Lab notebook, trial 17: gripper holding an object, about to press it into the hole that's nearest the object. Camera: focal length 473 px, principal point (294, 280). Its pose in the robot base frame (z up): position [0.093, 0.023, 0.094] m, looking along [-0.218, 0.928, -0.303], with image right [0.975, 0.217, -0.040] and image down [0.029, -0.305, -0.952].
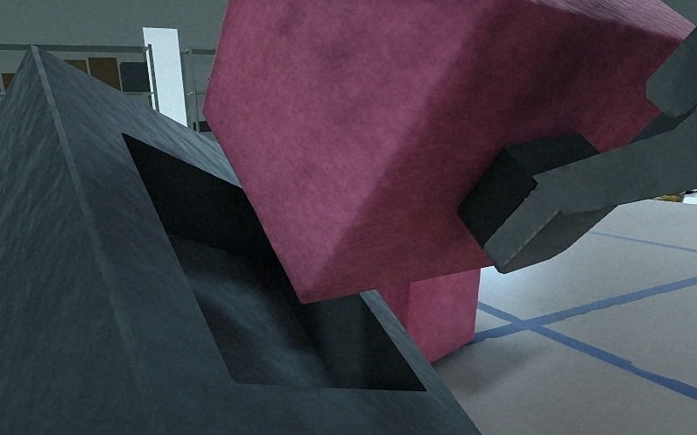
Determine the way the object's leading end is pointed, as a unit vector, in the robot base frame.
[-0.48, 0.44, -0.76]
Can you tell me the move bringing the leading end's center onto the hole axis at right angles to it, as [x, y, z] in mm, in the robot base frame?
[0.8, -22.7, -0.7]
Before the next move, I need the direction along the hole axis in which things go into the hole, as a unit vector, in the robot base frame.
[-0.69, 0.00, -0.72]
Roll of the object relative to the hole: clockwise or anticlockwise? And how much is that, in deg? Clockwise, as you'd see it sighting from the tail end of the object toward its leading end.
2.8° anticlockwise
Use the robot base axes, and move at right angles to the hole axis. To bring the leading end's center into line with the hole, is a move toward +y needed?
no
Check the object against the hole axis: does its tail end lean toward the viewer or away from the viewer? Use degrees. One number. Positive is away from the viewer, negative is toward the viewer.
-26.6
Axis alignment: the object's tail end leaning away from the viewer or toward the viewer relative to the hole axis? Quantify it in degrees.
26.6° toward
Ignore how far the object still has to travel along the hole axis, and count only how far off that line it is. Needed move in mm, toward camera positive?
23 mm
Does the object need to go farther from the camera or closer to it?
Closer to the camera, by 23 mm.
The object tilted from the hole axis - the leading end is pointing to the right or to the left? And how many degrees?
9.9° right
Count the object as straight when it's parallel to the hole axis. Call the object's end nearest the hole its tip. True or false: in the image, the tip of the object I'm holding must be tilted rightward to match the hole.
False
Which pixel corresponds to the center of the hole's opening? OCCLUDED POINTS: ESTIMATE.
(284, 270)
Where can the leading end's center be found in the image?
(350, 190)
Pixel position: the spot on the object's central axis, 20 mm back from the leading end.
(389, 125)
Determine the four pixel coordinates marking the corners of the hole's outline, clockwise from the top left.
(120, 131), (306, 218), (427, 391), (234, 389)
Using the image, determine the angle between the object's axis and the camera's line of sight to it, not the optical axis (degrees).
54.7
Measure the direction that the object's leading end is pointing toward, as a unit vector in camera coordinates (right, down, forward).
[-0.34, 0.58, 0.74]
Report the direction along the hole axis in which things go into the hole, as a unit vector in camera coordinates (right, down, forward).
[-0.64, 0.67, 0.37]
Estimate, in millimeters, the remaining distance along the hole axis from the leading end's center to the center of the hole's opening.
19 mm
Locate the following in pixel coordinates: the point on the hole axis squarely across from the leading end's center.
(342, 208)
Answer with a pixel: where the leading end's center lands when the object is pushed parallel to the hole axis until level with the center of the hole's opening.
(301, 243)
